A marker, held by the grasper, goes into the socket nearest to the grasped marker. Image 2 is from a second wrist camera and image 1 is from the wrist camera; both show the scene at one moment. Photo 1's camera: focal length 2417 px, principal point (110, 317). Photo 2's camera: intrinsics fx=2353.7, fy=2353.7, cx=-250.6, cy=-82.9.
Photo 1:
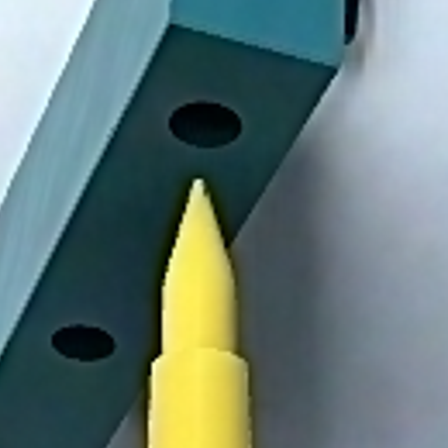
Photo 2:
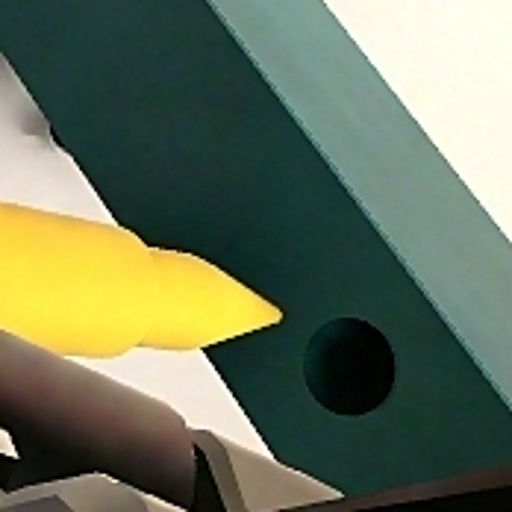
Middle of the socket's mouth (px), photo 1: (205, 125)
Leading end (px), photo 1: (199, 178)
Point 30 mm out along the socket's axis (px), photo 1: (186, 362)
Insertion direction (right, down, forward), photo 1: [0.09, -0.83, 0.55]
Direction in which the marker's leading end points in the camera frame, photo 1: [0.01, -0.92, 0.40]
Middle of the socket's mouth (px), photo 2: (348, 366)
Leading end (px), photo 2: (278, 315)
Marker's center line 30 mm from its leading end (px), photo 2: (35, 281)
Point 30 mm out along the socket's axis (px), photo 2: (175, 359)
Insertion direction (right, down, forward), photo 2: [0.60, 0.17, 0.78]
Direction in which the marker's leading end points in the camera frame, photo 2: [0.74, 0.19, 0.65]
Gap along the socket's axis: 2.4 mm
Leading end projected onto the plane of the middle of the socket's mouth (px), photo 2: (291, 316)
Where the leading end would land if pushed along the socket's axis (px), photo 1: (200, 160)
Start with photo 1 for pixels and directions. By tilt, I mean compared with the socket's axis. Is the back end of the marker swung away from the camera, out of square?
Yes
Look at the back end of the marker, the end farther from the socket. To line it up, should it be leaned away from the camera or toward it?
Toward it
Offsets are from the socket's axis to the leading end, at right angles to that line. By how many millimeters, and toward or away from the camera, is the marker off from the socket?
6.2 mm away from the camera.
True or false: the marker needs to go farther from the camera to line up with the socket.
False
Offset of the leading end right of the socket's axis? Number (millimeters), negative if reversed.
-0.2
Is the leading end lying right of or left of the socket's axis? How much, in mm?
Left, 0.2 mm
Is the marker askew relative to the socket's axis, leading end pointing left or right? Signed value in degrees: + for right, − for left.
-4
